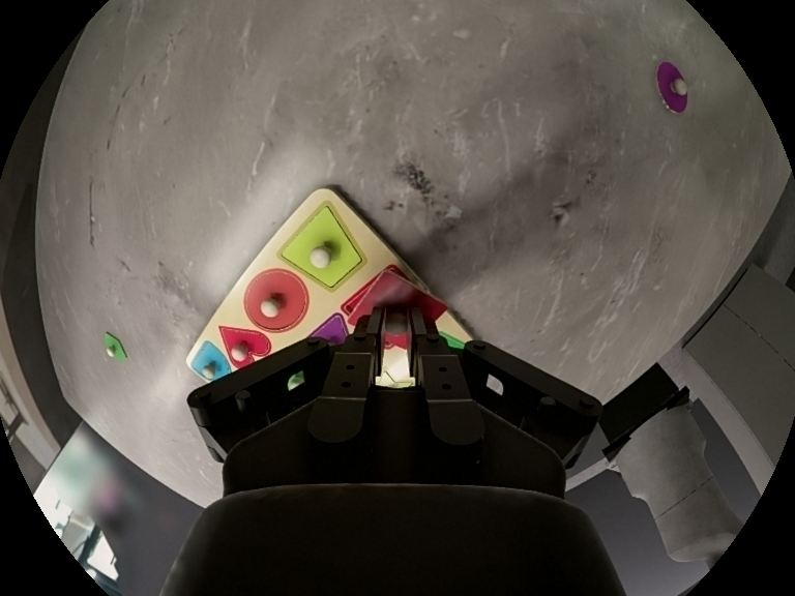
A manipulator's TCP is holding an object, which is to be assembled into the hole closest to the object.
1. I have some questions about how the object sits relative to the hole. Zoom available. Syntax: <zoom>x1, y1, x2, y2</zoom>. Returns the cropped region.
<zoom>270, 170, 480, 380</zoom>
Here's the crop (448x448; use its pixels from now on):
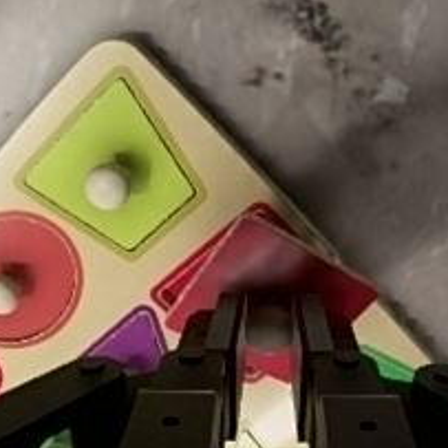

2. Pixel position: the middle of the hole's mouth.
[254, 300]

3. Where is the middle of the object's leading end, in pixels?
[269, 302]

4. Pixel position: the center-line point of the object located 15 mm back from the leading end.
[269, 341]

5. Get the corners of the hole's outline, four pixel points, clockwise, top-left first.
[157, 294], [260, 209], [353, 306], [250, 378]

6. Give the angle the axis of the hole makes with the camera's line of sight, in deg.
31 degrees

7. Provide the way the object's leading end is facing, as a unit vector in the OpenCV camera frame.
[0.01, -0.61, 0.79]

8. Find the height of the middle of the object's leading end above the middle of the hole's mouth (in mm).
23.4 mm

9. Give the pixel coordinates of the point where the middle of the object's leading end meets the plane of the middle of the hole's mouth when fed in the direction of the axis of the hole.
[270, 261]

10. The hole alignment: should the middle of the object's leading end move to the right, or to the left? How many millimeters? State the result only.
Left, 4.3 mm

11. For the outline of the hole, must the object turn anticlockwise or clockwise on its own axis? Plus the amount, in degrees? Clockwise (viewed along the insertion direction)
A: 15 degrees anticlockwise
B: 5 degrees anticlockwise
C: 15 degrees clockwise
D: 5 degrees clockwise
C

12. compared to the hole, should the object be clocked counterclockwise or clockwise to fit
clockwise

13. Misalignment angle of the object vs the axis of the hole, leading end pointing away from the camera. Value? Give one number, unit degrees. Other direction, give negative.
-9

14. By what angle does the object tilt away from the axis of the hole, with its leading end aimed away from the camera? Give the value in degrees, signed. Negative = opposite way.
-9

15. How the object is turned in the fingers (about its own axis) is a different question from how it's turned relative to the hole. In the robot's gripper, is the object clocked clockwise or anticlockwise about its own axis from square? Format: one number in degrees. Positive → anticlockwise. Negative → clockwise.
-32

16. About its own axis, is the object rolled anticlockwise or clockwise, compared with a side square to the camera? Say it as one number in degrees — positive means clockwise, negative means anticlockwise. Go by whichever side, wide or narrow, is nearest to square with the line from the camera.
33

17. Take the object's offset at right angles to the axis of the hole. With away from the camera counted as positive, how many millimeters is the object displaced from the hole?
-13.9 mm

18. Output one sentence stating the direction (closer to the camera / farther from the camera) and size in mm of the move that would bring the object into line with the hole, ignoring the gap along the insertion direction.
Move it 13.9 mm farther from the camera.

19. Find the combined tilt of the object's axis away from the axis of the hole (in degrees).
9 degrees
